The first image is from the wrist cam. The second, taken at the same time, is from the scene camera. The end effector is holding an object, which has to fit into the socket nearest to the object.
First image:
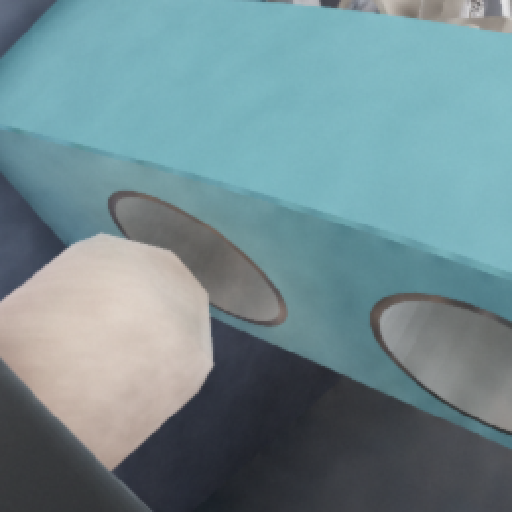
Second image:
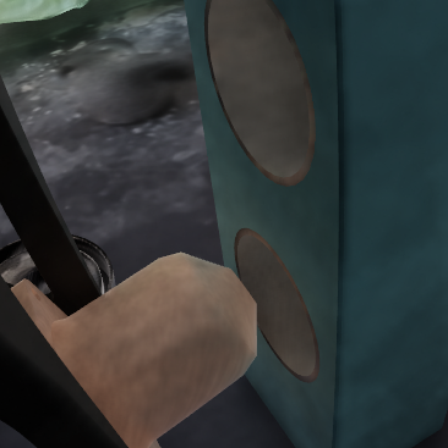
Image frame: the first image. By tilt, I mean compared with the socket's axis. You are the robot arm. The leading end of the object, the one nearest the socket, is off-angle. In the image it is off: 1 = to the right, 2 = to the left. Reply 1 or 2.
1

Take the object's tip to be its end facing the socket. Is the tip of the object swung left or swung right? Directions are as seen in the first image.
It's swung right.

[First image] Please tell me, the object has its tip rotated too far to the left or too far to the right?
Too far to the right.

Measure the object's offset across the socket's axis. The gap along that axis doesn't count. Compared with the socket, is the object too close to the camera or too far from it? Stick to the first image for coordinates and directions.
Too close

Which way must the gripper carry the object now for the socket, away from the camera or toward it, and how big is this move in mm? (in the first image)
Away from the camera, 6.6 mm.

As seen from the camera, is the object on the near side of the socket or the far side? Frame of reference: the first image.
near

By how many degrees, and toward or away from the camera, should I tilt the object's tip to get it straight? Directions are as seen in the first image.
12.1 degrees, away from the camera.

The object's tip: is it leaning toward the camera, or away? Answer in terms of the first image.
toward
